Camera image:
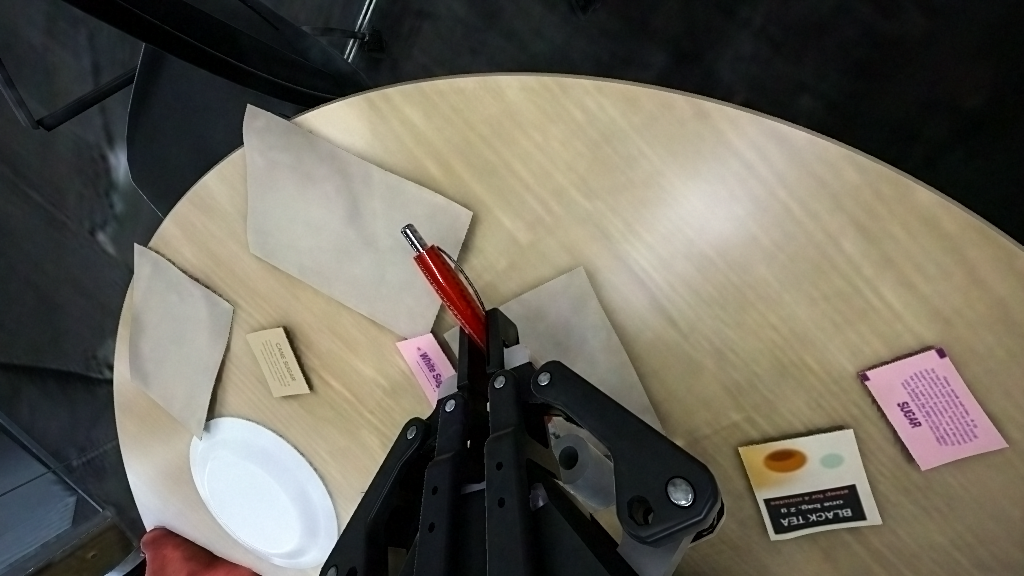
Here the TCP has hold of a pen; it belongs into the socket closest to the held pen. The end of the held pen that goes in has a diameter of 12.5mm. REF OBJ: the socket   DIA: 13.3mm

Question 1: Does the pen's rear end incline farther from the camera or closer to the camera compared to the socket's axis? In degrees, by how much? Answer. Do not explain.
6° farther
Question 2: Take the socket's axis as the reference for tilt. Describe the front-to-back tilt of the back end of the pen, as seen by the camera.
Leaning away from the camera
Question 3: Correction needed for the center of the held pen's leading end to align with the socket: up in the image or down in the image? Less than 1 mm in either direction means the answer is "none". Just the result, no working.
Down
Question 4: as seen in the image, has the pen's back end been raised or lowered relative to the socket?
it's been raised.
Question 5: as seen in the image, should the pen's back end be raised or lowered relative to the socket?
it should be lowered.
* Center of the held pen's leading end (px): (557, 436)
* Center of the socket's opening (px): (568, 457)
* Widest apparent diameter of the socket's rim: 25 px
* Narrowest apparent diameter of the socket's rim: 20 px
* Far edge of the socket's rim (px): (560, 451)
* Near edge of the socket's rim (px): (576, 464)
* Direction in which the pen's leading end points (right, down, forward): [0.51, 0.80, 0.31]
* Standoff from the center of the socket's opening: 16.8 mm
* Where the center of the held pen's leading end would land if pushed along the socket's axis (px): (572, 448)
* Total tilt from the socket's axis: 13°
